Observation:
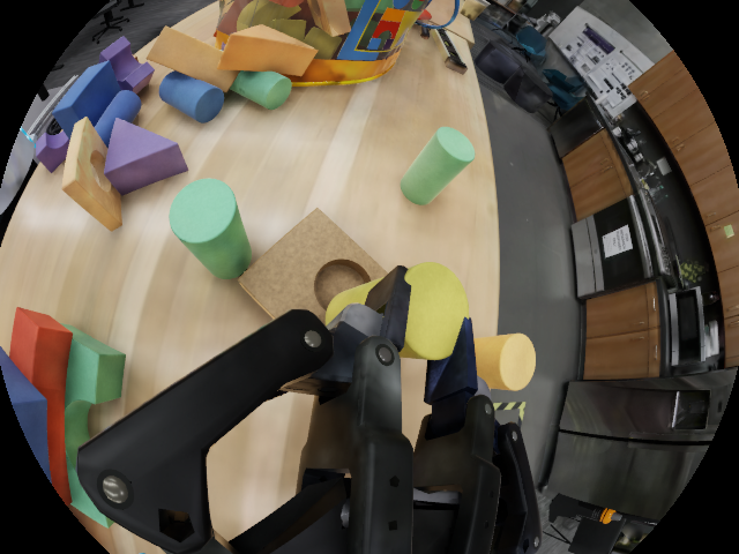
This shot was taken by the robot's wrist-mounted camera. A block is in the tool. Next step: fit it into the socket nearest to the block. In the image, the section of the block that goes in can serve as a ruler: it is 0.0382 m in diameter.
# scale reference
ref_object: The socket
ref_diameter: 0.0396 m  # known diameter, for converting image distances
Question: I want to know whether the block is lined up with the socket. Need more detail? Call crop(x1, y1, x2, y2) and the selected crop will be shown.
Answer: crop(260, 200, 490, 430)
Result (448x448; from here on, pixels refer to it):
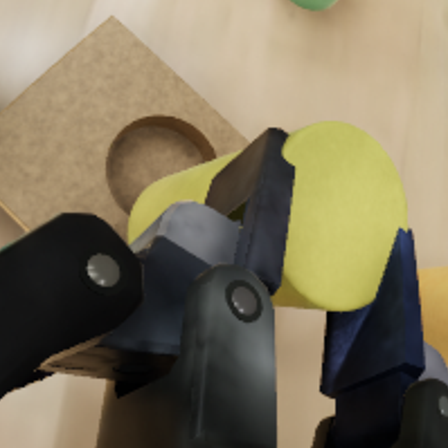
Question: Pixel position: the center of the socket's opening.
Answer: [164, 170]
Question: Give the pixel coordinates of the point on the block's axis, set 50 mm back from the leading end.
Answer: [277, 225]
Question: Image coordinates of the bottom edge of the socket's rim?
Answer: [162, 229]
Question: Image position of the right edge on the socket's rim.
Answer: [220, 174]
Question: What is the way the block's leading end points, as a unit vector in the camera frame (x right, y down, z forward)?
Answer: [-0.48, 0.19, 0.85]
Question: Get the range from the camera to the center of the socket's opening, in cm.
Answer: 17.2 cm
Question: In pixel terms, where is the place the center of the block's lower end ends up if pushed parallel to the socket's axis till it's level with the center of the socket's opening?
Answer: [177, 237]
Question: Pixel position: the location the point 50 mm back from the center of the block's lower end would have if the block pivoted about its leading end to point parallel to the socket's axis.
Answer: [239, 213]
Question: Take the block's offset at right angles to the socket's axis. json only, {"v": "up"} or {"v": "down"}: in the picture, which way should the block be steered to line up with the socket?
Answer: {"v": "up"}
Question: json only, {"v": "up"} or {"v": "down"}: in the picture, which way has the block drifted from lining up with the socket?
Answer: {"v": "down"}
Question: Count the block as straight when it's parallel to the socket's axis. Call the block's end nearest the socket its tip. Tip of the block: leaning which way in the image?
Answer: Left
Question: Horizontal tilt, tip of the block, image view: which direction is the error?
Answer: Left
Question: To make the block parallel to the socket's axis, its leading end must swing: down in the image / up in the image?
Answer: Down
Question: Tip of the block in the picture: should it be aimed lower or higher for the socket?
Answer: lower
